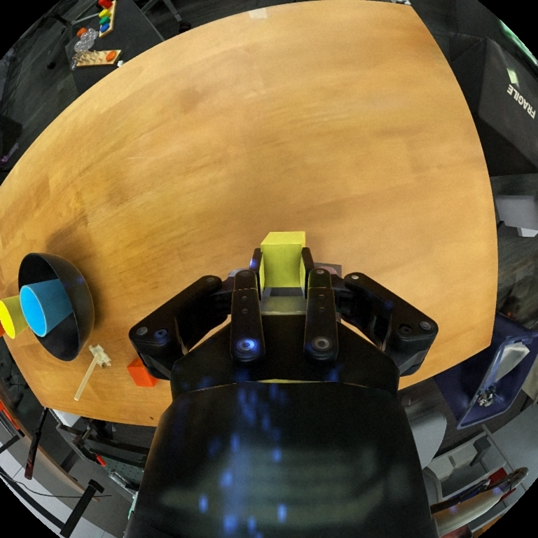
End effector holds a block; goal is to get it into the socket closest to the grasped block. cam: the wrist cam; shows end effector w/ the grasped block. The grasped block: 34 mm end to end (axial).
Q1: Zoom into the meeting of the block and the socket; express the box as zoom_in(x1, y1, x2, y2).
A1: zoom_in(220, 220, 320, 320)
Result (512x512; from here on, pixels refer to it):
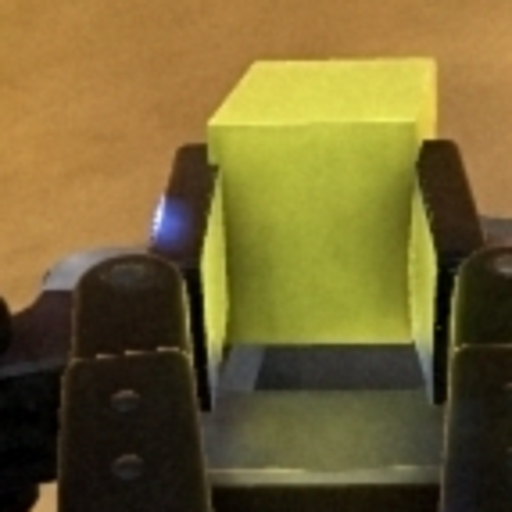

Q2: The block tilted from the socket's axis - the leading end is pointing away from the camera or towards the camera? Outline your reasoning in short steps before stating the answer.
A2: Leading end at (333, 299)
30 mm back along its center line: (329, 113)
If it were straight, that would be at (328, 145)
The difference has a component of 40.5 px away from the camera
At about 4.45 px/mm, that's 40.5 / 4.45 = 9.1 mm
Its tail end leans asin(9.1 / 30) = 18° that way, so its leading end points towards the camera
So: Towards

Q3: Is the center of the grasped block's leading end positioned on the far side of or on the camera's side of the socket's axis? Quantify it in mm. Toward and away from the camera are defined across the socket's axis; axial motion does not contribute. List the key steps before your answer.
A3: Leading end at (333, 299), socket at (336, 316)
Gap along the axis ≈ 3.8 mm
Pushed straight in, it lands at (333, 316)
Its miss has a component of 0.1 px away from the camera
Scale that way ≈ 4.74 px/mm
Offset = 0.1 / 4.74 = 0.0 mm
So: 0.0 mm

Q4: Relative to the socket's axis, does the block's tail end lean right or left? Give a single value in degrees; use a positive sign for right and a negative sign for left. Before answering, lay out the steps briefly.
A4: Leading end at (333, 299)
30 mm back along its center line: (329, 113)
If it were straight, that would be at (328, 145)
The difference has a component of 1.9 px right
At about 7.22 px/mm, that's 1.9 / 7.22 = 0.3 mm
Its tail end leans asin(0.3 / 30) = 1° that way, so its leading end points left
So: 1
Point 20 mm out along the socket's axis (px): (333, 221)
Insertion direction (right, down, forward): [0.07, 0.72, 0.69]
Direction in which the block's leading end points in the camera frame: [0.05, 0.90, 0.44]
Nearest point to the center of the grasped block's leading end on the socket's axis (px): (335, 299)
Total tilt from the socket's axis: 18°
